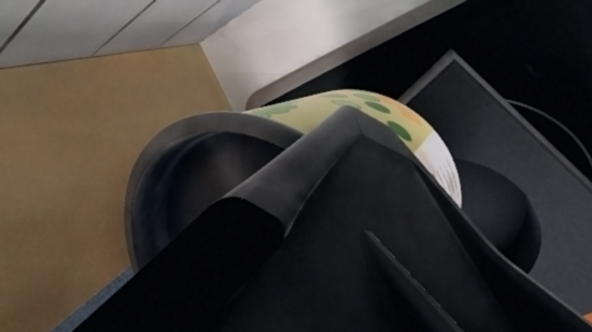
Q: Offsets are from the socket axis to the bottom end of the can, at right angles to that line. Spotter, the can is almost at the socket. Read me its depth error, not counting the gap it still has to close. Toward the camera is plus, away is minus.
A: +28 mm
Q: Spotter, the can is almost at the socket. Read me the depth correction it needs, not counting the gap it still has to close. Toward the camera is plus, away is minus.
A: -28 mm
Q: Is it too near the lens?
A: Yes
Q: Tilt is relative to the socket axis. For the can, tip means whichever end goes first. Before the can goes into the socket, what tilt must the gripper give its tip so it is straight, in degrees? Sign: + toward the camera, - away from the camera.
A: +4°
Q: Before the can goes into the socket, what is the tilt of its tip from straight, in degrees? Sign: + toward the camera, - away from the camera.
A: -4°
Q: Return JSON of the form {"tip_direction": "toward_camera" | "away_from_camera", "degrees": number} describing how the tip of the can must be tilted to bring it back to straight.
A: {"tip_direction": "toward_camera", "degrees": 4}
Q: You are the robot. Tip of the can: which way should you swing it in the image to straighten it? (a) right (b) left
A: b
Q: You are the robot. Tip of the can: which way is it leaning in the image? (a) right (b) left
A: a
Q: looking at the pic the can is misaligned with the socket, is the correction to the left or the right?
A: to the right
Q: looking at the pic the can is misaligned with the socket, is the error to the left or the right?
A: to the left
